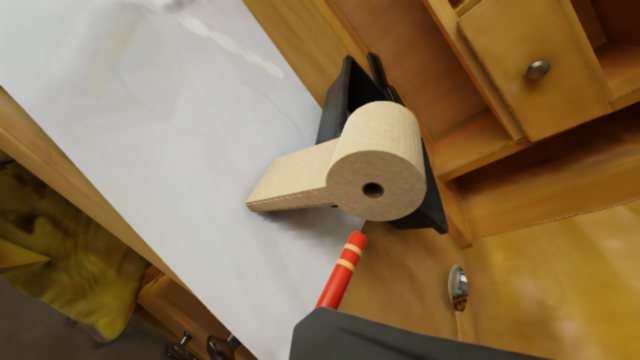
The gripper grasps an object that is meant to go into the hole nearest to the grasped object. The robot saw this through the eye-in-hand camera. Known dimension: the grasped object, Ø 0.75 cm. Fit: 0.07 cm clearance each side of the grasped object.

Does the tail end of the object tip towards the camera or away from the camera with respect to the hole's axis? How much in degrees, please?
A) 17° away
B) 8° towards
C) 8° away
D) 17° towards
C
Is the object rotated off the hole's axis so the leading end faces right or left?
right
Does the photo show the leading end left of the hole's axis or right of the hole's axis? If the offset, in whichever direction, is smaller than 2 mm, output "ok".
left
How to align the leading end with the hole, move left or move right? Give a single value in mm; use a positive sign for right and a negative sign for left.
3
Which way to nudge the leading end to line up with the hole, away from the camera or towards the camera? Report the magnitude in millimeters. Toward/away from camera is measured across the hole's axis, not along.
towards, 5 mm
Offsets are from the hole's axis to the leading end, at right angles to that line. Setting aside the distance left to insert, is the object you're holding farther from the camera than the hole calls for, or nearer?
Farther
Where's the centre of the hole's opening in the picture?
[372, 190]
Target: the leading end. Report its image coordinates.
[360, 235]
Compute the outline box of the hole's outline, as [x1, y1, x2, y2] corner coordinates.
[363, 183, 382, 197]
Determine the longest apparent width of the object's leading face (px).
18 px
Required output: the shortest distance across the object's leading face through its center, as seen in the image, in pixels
7 px
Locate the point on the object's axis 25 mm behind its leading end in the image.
[333, 292]
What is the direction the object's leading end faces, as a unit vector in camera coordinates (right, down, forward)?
[0.48, -0.69, 0.54]
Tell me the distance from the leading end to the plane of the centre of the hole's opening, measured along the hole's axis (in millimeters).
23 mm
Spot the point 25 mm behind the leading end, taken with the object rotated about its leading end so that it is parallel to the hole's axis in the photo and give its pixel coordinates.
[350, 296]
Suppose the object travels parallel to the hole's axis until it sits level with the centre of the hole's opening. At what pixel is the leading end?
[366, 196]
